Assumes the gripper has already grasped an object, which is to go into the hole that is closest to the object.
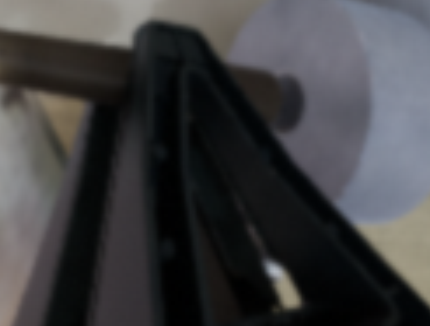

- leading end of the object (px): (263, 99)
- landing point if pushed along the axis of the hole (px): (297, 103)
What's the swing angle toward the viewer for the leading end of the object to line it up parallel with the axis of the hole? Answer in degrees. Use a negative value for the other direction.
+6.4
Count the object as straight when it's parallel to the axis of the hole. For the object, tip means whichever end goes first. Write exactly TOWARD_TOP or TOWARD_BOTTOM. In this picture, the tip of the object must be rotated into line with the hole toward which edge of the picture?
TOWARD_TOP
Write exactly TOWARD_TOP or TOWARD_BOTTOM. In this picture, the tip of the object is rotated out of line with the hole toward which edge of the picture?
TOWARD_BOTTOM
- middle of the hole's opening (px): (283, 103)
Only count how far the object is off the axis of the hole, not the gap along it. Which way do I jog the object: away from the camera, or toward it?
away
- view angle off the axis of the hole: 49.6°
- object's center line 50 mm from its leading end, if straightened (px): (65, 76)
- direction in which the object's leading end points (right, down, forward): [0.74, 0.17, 0.65]
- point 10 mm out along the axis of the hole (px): (252, 100)
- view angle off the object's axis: 44.9°
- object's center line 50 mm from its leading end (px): (79, 70)
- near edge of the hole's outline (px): (303, 106)
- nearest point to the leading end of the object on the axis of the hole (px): (250, 99)
